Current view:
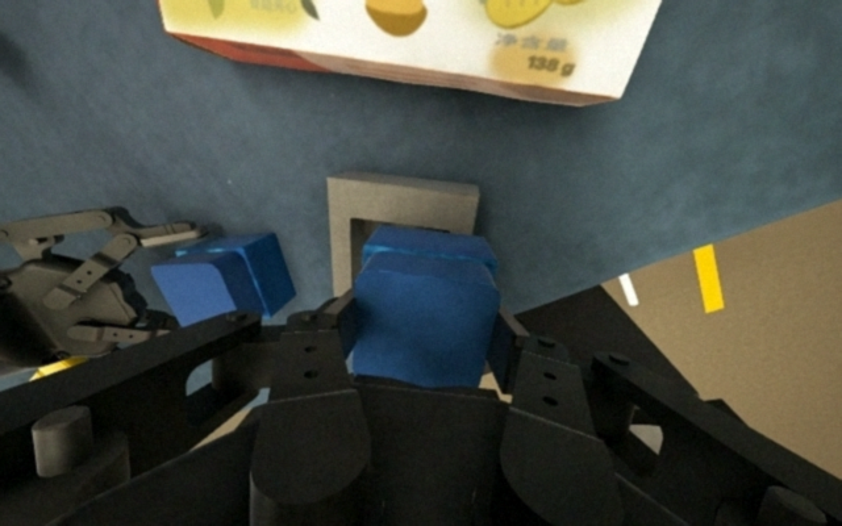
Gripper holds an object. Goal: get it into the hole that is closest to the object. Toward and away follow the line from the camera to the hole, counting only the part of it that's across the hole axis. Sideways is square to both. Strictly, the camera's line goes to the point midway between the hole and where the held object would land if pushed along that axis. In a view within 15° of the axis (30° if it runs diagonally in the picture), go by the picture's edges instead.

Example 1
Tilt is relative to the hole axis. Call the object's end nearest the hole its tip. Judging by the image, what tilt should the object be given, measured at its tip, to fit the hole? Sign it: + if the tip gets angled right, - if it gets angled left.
5.6°

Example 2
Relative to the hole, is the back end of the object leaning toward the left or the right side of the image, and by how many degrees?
Toward the right side, 5.6 degrees

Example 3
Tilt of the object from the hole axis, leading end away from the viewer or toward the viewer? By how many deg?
away, 5.1°

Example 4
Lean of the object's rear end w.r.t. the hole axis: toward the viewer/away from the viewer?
toward

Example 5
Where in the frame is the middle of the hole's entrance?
[396, 269]

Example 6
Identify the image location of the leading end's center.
[425, 279]

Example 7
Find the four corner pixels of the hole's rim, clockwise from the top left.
[349, 216], [450, 230], [438, 317], [351, 302]

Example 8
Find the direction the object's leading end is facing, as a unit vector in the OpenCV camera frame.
[0.04, -0.37, 0.93]

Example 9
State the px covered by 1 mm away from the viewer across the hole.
1.3

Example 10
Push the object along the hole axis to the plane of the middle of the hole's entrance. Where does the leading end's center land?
[427, 273]

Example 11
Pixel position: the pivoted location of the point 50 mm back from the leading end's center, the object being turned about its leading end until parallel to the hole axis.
[409, 328]

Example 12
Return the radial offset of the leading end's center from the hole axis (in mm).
21.2 mm
